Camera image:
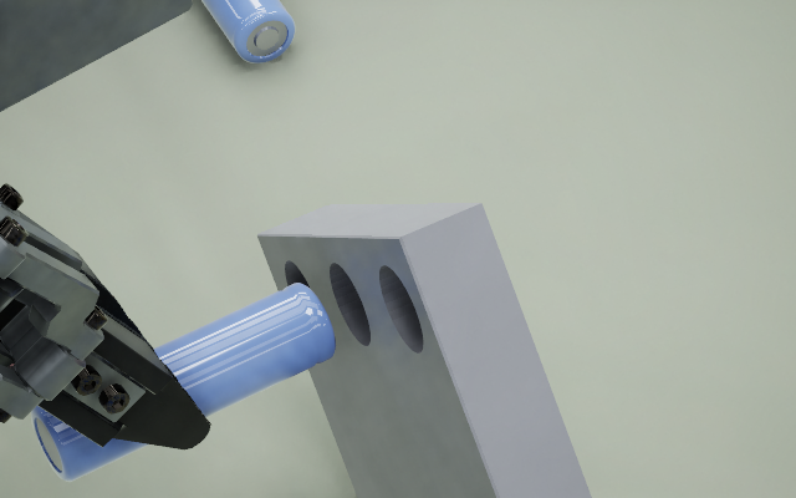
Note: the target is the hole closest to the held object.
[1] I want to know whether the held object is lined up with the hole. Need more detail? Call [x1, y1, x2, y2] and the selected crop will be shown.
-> [70, 140, 420, 490]
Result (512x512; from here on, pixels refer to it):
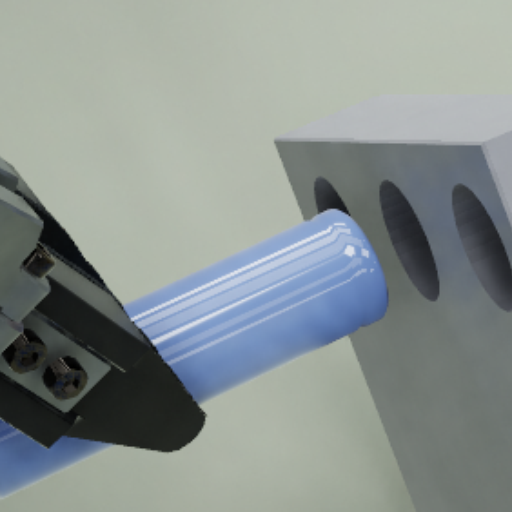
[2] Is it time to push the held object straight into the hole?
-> Not yet. Tilt the held object's back end 2° toward the top of the picture and 3° away from the viewer, pivoting on its leading end. Then guide it straight in.
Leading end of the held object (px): (361, 261)
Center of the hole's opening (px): (409, 240)
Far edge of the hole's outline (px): (393, 247)
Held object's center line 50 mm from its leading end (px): (61, 402)
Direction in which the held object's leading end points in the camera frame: [0.85, -0.40, 0.33]
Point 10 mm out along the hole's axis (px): (349, 266)
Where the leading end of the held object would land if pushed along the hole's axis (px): (408, 241)
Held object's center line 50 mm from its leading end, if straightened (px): (52, 392)
